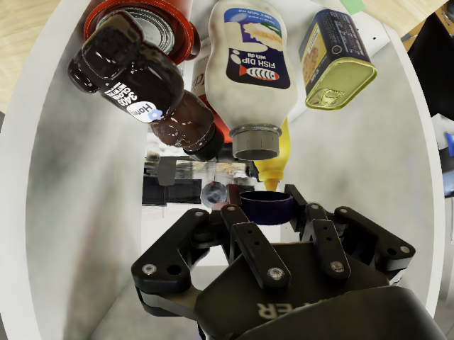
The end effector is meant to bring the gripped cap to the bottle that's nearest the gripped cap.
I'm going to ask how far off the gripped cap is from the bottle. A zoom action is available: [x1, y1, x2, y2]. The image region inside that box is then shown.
[210, 120, 320, 230]
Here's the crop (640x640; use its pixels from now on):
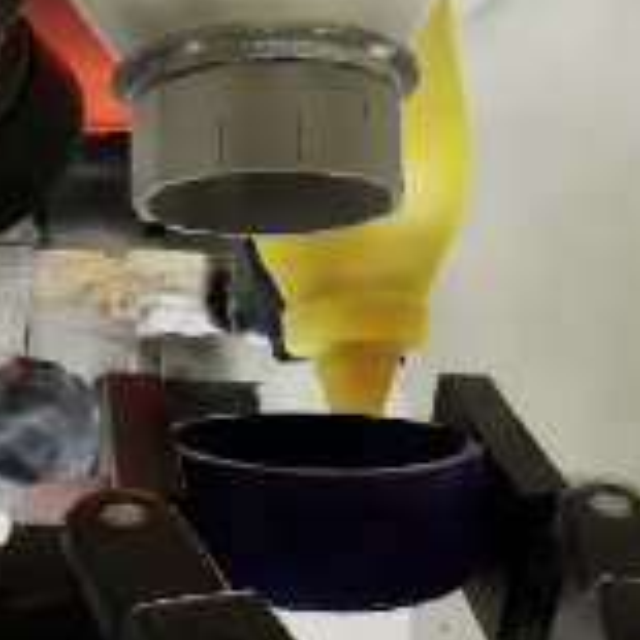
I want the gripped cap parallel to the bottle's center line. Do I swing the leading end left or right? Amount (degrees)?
Left, 3 degrees
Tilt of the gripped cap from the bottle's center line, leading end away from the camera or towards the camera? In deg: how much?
Towards, 15 degrees
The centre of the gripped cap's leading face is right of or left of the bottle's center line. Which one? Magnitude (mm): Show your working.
Leading end at [319, 435], bottle at [268, 206]
Gap along the axis ≈ 29.4 mm
Pushed straight on, it lands at [314, 205]
Its miss has a component of 45.7 px right
Scale that way ≈ 7.81 px/mm
Offset = 45.7 / 7.81 = 5.9 mm
So: Right, 5.9 mm
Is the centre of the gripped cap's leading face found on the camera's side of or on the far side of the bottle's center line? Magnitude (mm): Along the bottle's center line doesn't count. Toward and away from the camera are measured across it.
0.0 mm
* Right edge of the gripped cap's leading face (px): [483, 440]
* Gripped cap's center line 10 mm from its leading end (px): [316, 513]
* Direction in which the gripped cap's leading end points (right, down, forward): [0.02, -1.00, -0.08]
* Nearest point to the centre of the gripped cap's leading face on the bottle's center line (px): [272, 436]
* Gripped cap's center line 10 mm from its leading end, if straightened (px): [320, 515]
